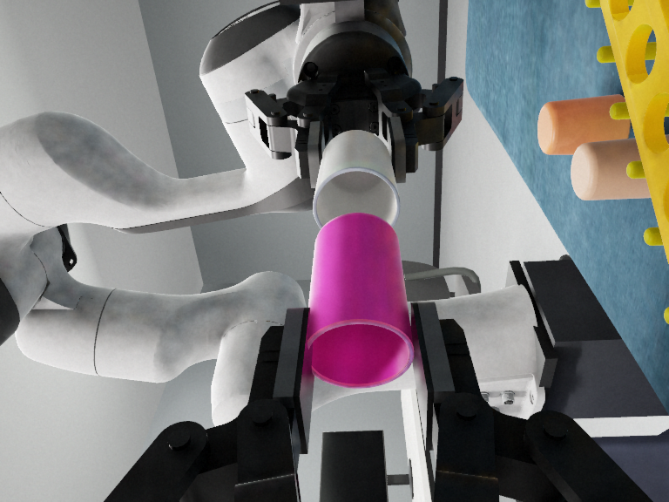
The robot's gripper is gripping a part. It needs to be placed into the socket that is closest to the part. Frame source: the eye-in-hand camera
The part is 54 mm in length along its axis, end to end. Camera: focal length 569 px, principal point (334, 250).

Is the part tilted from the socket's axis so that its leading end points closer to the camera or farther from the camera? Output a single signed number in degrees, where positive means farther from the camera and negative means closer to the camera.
-11
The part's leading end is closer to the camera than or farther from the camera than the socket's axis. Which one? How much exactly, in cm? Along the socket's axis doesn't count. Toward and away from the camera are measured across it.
closer, 0.37 cm
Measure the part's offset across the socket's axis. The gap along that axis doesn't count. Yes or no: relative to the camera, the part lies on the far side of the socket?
No
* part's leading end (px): (356, 239)
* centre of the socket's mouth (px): (356, 208)
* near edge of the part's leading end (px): (355, 209)
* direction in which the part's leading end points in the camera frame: [0.00, -0.68, 0.73]
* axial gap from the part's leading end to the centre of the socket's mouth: 3.14 cm
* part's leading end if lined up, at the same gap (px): (358, 248)
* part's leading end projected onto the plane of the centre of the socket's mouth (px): (355, 200)
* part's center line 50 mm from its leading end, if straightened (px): (360, 328)
